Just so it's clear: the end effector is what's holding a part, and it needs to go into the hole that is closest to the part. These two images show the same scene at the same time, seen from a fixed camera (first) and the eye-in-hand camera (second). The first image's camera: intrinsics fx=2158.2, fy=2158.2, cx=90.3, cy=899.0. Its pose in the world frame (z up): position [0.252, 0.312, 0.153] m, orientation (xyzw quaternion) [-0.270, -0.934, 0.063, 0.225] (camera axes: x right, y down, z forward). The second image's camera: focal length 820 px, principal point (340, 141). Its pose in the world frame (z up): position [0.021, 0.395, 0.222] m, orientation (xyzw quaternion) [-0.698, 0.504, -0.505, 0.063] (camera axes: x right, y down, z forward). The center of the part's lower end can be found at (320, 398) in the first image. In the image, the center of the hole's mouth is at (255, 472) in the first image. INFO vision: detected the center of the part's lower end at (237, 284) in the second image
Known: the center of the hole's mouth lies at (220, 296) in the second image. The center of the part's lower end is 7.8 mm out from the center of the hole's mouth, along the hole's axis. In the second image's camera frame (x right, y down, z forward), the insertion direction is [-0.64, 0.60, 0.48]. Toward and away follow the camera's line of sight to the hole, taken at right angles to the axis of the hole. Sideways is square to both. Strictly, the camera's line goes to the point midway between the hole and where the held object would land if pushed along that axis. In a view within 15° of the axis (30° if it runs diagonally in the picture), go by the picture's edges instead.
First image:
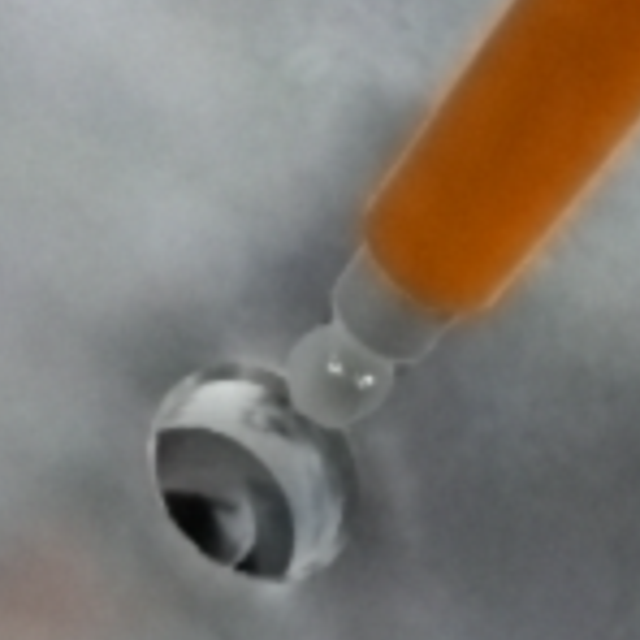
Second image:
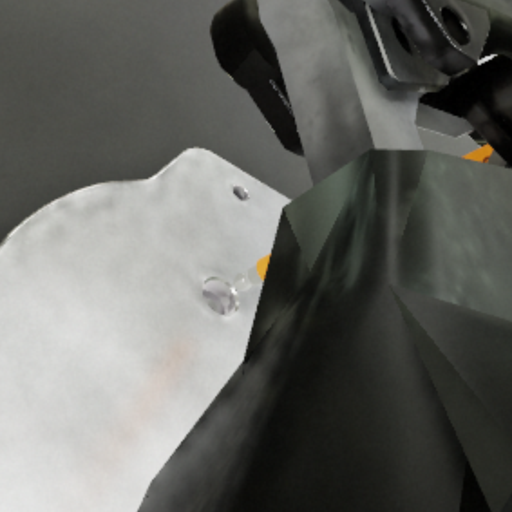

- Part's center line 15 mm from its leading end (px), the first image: (470, 201)
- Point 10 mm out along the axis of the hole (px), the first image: (343, 392)
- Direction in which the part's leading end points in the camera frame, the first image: [-0.39, 0.43, 0.82]
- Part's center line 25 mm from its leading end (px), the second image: (300, 253)
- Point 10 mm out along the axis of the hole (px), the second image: (240, 278)
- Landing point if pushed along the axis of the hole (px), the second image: (222, 297)
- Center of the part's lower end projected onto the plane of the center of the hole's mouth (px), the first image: (253, 460)
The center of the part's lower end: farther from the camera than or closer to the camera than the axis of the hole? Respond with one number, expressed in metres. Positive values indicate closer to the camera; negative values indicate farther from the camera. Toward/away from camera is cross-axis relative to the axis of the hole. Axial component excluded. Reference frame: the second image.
-0.0001
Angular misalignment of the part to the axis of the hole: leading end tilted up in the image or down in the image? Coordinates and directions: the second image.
Up
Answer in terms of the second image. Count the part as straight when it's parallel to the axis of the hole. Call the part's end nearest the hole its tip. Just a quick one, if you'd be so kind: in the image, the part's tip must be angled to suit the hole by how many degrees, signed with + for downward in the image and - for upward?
+12°
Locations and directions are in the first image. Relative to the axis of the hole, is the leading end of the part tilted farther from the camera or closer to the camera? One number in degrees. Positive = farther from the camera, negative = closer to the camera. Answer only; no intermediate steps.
-9
